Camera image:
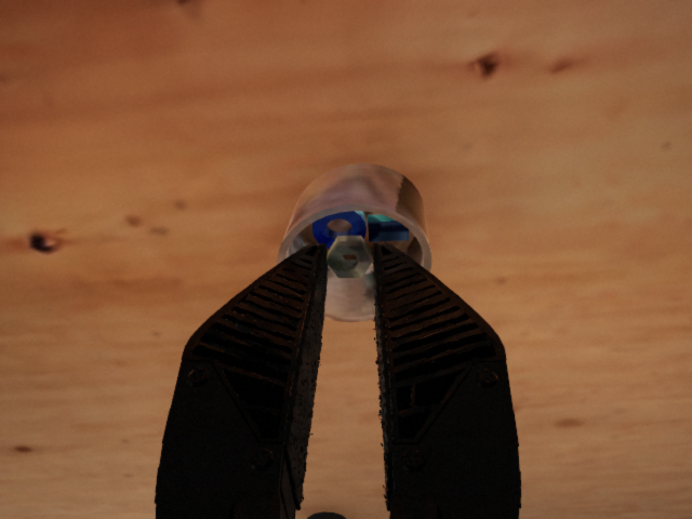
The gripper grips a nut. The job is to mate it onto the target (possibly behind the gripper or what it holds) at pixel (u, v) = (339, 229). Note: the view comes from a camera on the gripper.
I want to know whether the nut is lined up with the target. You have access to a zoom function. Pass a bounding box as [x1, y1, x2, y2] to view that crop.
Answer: [280, 170, 430, 320]
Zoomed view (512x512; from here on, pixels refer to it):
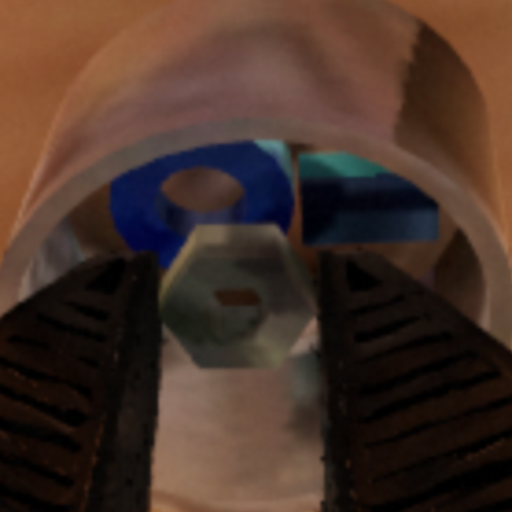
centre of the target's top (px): (202, 205)
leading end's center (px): (238, 280)
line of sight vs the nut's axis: 35 degrees
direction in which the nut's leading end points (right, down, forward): [0.04, -0.58, 0.81]

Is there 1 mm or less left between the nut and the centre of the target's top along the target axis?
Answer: no
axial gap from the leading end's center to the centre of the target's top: 7 mm
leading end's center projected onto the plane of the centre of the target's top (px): (239, 228)

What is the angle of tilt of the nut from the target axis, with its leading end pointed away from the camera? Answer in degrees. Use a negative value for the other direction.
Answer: 5

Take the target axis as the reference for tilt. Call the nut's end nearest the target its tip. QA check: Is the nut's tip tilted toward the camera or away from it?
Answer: The tip is tilted 5° away from the camera.

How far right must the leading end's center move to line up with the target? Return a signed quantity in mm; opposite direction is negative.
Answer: -3

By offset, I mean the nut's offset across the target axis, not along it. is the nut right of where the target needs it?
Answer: yes

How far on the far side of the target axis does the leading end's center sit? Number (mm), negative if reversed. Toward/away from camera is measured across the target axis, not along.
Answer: 2

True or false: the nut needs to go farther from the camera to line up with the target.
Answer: False
